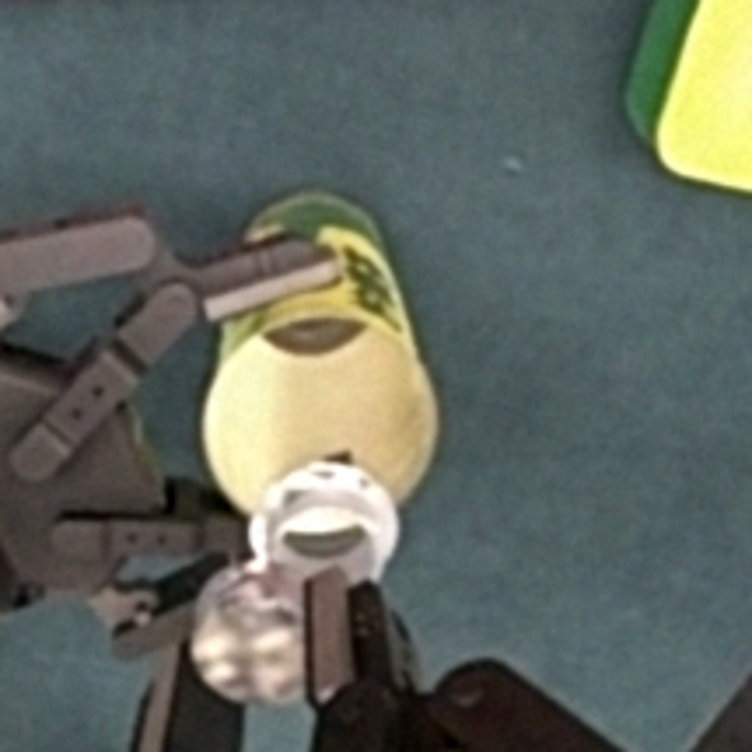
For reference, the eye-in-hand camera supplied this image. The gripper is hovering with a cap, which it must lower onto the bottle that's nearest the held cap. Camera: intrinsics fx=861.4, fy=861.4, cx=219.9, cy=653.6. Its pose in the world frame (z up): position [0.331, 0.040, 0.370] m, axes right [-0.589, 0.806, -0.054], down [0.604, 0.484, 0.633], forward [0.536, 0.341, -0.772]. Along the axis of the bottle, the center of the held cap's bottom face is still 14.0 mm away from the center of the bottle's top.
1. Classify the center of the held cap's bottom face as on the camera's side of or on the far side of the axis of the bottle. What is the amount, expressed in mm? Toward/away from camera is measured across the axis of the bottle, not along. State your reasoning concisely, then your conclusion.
Leading end at (264, 618), bottle at (325, 559)
Gap along the axis ≈ 14.0 mm
Pushed straight on, it lands at (265, 579)
Its miss has a component of 17.3 px away from the camera
Scale that way ≈ 3.9 px/mm
Offset = 17.3 / 3.9 = 4.4 mm
=> far side, 4.4 mm
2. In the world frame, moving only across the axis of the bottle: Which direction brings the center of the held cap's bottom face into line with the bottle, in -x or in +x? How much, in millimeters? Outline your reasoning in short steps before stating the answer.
Move right ≈ 12.8 mm, along [-0.65, 0.76, 0.00]
Move away from the camera ≈ -4.4 mm, along [0.76, 0.65, 0.00]
x: 12.8 × -0.65 + -4.4 × 0.76 = -11.7 mm
=> -x, 11.7 mm
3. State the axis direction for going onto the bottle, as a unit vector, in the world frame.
[0.00, 0.00, -1.00]
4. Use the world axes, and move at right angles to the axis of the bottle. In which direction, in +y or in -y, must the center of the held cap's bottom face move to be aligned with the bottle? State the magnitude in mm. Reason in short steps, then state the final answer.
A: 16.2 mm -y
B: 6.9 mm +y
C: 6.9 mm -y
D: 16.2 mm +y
Move right ≈ 12.8 mm, along [-0.65, 0.76, 0.00]
Move away from the camera ≈ -4.4 mm, along [0.76, 0.65, 0.00]
y: 12.8 × 0.76 + -4.4 × 0.65 = 6.9 mm
=> B
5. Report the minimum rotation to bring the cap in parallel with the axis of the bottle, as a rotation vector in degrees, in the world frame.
[-2, -1, 0]
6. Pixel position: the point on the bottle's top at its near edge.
(325, 507)
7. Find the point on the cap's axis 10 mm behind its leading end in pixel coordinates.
(262, 648)
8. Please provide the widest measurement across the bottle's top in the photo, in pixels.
118 px
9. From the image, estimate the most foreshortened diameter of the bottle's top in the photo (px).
98 px
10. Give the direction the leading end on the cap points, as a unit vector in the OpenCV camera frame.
[0.09, -0.62, 0.78]
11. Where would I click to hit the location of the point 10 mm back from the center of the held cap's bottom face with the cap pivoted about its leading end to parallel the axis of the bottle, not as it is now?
(264, 648)
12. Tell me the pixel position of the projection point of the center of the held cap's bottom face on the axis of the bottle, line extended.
(328, 598)
